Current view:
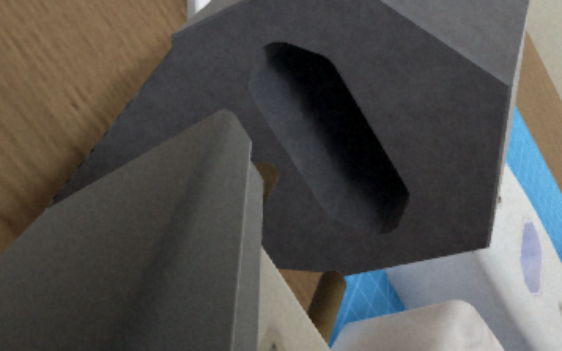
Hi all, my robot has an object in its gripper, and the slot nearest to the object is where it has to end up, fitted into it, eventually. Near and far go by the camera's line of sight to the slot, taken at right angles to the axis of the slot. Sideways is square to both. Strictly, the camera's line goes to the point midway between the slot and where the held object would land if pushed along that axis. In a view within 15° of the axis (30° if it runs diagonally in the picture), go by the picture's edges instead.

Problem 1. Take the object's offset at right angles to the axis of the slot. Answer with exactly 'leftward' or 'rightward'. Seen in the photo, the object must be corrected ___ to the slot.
leftward
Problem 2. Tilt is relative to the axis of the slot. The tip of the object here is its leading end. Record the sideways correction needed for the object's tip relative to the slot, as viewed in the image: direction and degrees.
Right, 2°
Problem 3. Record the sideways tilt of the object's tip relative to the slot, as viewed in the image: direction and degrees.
Left, 2°
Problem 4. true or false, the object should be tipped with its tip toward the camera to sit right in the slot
true
